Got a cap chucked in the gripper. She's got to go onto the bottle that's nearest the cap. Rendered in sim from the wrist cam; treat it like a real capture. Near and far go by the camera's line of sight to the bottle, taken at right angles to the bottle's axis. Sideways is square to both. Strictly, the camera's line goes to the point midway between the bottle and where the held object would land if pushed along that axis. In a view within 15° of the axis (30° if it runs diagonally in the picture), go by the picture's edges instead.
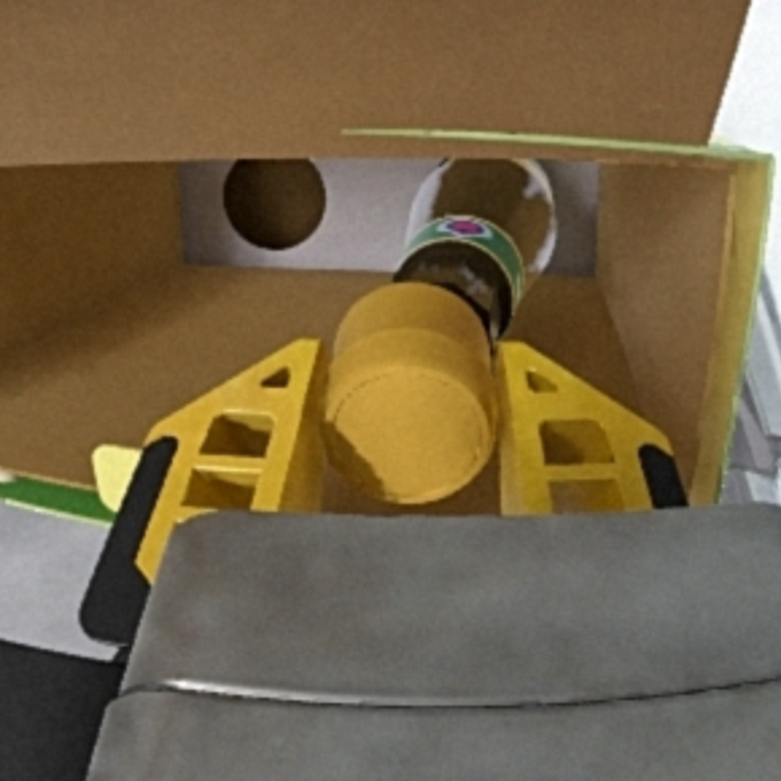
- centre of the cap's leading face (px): (411,353)
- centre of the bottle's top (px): (435,337)
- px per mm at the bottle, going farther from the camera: 4.0
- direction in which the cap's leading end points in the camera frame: [0.05, -0.32, 0.95]
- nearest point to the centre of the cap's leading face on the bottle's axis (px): (427,356)
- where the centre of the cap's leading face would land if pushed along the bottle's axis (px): (421,335)

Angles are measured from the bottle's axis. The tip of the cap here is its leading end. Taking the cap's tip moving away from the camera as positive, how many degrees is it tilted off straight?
-3°

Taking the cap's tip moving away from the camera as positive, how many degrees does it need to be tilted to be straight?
3°

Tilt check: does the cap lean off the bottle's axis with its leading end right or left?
left

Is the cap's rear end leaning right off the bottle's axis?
yes
